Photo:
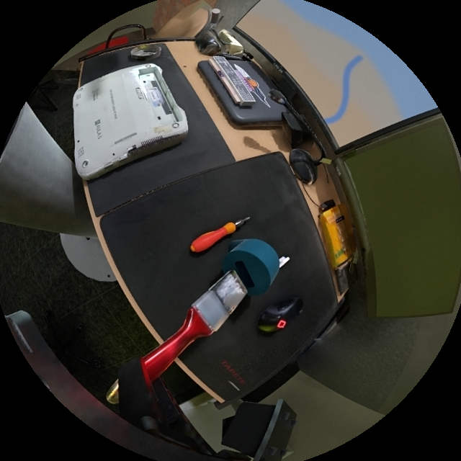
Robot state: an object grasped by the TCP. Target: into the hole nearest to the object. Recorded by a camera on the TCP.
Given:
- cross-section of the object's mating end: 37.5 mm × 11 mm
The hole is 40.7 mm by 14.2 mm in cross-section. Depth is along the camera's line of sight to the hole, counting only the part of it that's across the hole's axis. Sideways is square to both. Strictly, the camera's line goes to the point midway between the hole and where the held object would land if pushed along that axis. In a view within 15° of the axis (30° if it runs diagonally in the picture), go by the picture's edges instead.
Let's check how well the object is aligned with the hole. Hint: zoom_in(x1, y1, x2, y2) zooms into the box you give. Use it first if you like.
zoom_in(170, 240, 290, 360)
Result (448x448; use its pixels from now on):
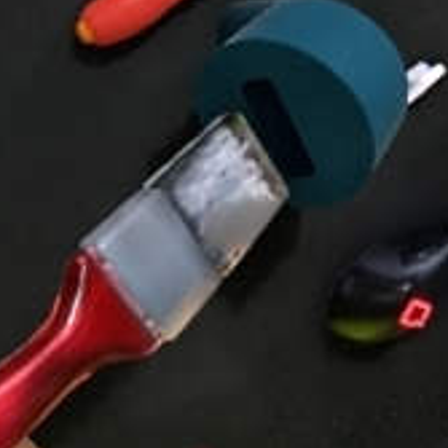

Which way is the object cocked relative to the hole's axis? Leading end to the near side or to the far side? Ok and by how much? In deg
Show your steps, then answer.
If it were straight, the object would be seen about 48° from end-on
It's seen about 47° from end-on
Its tail end leans 48 - 47 = 1° to the near side, so its leading end points to the far side
=> far side, 1°

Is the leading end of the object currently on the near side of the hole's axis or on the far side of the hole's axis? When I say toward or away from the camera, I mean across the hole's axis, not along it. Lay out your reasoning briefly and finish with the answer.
Leading end at (257, 154), hole at (278, 130)
Gap along the axis ≈ 5.9 mm
Pushed straight in, it lands at (266, 144)
Its miss has a component of 19.2 px to the far side
Scale that way ≈ 1.97 px/mm
Offset = 19.2 / 1.97 = 9.7 mm
=> far side

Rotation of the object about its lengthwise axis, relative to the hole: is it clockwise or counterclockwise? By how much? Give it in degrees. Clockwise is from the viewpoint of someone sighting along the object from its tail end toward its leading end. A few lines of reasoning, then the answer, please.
Across its leading end, its midline runs from (232, 111) to (282, 194)
Matched to the hole, that would run from (235, 110) to (278, 194)
So it's rolled about 6° counterclockwise
=> counterclockwise, 6°

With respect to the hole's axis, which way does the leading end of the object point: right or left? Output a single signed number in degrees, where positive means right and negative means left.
0

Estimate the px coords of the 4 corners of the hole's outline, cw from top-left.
(237, 83), (269, 76), (319, 175), (286, 178)

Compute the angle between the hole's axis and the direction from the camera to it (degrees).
46°

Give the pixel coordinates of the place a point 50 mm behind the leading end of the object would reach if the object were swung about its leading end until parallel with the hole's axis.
(173, 245)

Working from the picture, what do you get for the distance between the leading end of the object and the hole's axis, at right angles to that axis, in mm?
9.7 mm
